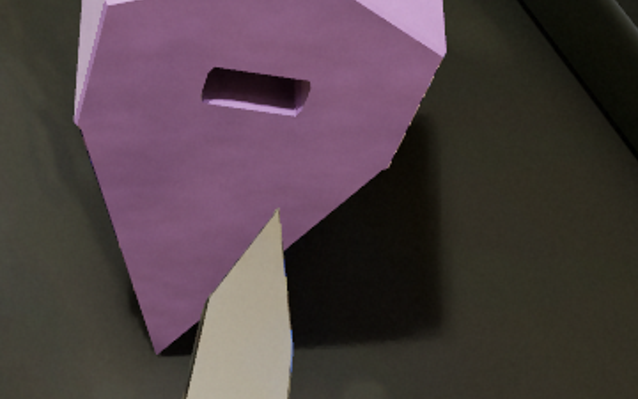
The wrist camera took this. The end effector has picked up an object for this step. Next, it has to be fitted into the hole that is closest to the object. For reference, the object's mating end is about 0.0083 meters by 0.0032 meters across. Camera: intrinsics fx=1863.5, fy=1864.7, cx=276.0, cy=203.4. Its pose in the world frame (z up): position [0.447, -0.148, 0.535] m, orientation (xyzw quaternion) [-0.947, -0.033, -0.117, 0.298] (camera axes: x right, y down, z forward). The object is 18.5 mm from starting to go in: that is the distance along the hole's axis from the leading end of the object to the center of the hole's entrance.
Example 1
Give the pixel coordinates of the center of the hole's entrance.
(255, 91)
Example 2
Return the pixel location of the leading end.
(275, 213)
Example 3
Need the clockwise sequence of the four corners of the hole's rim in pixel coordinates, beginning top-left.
(210, 66), (313, 81), (299, 116), (198, 102)
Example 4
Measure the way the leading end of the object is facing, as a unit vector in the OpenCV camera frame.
[0.20, -0.80, 0.57]
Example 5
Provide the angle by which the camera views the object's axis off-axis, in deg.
55 degrees
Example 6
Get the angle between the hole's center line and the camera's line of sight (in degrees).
52 degrees
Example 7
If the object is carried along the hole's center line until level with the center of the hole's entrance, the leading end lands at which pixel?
(274, 73)
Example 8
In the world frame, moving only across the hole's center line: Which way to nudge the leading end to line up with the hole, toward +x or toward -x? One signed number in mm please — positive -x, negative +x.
1.3
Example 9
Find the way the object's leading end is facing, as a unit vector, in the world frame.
[0.20, 0.98, 0.04]
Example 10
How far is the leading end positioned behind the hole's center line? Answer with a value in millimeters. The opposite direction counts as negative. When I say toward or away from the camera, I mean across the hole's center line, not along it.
-3.2
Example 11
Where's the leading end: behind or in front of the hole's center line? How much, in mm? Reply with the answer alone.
In front, 3.2 mm
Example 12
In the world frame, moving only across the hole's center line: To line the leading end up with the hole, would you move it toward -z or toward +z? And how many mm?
-z, 3.6 mm
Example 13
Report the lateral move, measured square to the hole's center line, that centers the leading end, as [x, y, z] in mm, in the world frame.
[-1.3, 0.0, -3.6]
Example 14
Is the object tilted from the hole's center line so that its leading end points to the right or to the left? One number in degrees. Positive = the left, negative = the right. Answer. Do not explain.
-12
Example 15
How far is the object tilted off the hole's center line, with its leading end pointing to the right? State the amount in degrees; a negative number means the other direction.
12
